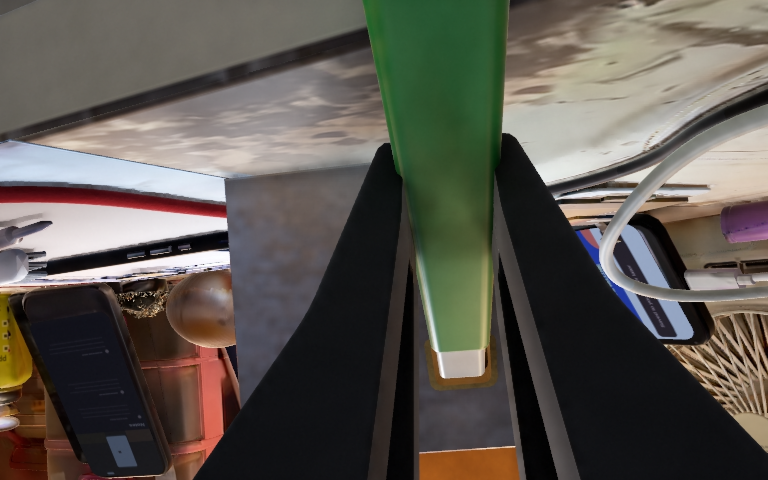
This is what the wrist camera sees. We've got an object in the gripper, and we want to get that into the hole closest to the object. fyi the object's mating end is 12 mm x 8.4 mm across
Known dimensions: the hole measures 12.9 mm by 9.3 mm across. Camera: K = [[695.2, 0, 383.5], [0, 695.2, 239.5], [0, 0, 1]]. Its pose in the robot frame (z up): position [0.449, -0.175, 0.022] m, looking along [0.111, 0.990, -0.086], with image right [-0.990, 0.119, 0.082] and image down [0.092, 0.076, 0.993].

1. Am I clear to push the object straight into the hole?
No. Tilt the object's tail end 26 degrees down in the image, pivoting on its leading end. Then slide it straight in.
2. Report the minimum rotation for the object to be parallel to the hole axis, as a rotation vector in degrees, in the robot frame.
[-26, 0, 1]
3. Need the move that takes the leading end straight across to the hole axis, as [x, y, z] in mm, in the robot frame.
[-0.1, 0.0, 0.1]
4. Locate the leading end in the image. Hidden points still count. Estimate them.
(461, 363)
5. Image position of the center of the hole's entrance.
(461, 362)
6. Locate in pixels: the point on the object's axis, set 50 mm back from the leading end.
(453, 251)
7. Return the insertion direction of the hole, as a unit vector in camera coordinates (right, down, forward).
[0.12, 0.08, 0.99]
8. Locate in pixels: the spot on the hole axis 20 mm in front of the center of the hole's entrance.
(461, 373)
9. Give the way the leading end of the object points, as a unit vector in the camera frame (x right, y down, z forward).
[0.12, 0.50, 0.86]
